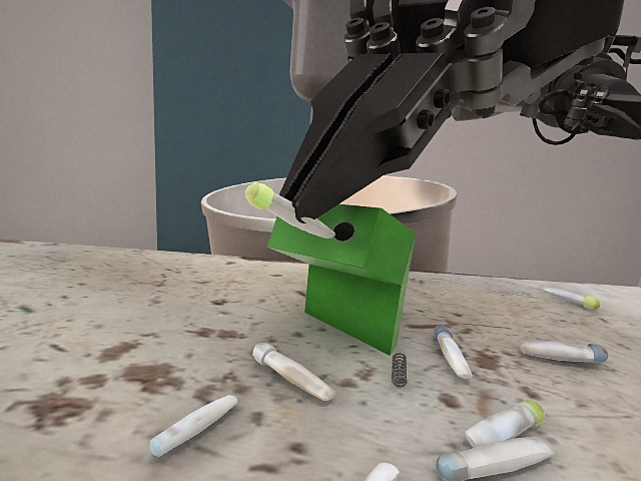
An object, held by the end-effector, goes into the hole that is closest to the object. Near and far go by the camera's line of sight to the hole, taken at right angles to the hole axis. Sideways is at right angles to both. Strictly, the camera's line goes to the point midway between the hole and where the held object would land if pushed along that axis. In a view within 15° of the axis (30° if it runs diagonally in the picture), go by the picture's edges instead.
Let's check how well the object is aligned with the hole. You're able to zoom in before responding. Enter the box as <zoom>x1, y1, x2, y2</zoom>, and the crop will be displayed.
<zoom>210, 150, 360, 300</zoom>
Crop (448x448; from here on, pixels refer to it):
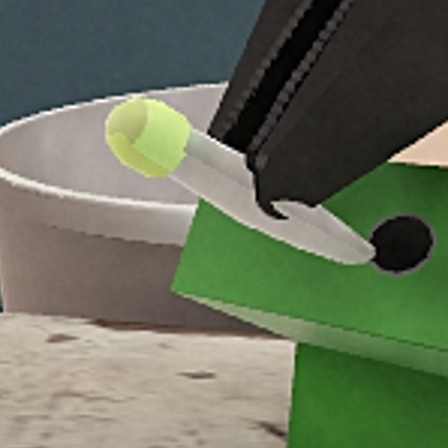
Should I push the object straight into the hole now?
Not yet. Swing the object's tail end 4.8° nearer to the camera, pivoting on its leading end. Move the object 0.003 m toward the top of the picture and 0.001 m nearer to the camera. Then push it straight in.
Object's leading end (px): [357, 255]
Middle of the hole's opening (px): [399, 244]
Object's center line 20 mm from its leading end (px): [209, 169]
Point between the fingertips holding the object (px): [215, 220]
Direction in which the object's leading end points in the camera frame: [0.63, 0.35, 0.70]
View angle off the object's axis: 45.1°
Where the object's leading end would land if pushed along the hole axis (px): [379, 266]
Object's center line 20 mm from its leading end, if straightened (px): [217, 182]
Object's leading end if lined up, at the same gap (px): [378, 231]
